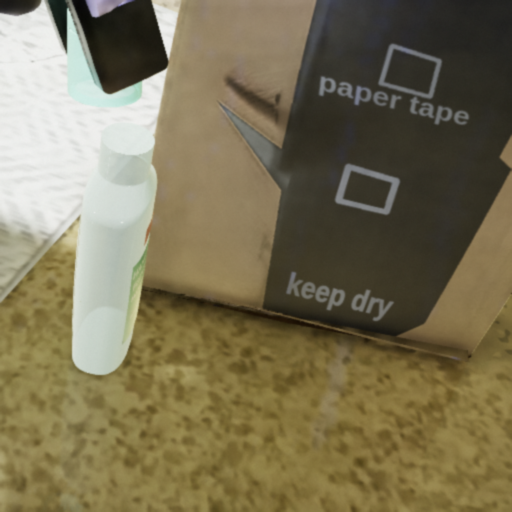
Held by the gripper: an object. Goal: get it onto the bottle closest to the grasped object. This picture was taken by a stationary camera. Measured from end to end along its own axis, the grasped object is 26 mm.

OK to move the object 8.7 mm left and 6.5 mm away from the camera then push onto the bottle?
Not yet. That move goes the wrong way. Tilt the object's back end 4° right and 11° toward the camera, pivoting on its bottom. Move the object 8.7 mm right and 6.5 mm away from the camera. Then slide it straight on.

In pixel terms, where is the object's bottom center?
(105, 92)

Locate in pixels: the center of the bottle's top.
(128, 138)

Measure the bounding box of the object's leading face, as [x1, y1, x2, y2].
[67, 78, 141, 108]

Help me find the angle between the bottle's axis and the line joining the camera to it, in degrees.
53°

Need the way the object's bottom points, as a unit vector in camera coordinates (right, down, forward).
[-0.11, 0.84, 0.54]

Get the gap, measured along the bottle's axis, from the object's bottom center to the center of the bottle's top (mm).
20.7 mm

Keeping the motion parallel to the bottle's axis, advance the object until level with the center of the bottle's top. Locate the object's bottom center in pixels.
(99, 146)
